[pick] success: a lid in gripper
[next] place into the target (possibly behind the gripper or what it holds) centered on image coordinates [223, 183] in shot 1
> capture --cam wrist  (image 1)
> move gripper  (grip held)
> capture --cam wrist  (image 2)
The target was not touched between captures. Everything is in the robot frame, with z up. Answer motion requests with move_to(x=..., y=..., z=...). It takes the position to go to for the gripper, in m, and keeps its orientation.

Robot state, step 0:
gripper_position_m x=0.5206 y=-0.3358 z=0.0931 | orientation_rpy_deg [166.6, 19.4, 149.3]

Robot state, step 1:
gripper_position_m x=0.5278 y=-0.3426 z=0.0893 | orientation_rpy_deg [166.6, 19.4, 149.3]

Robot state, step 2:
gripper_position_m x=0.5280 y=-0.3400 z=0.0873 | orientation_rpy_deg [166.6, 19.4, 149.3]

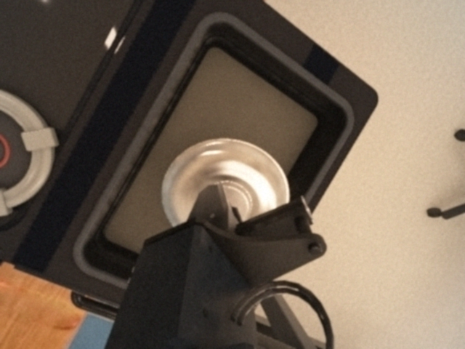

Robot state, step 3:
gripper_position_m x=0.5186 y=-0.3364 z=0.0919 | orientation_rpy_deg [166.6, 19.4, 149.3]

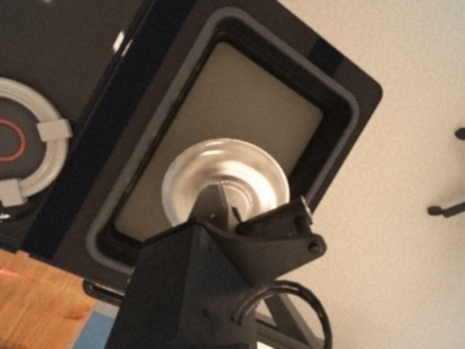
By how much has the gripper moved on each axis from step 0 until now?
x=-0.0020 y=-0.0006 z=-0.0012
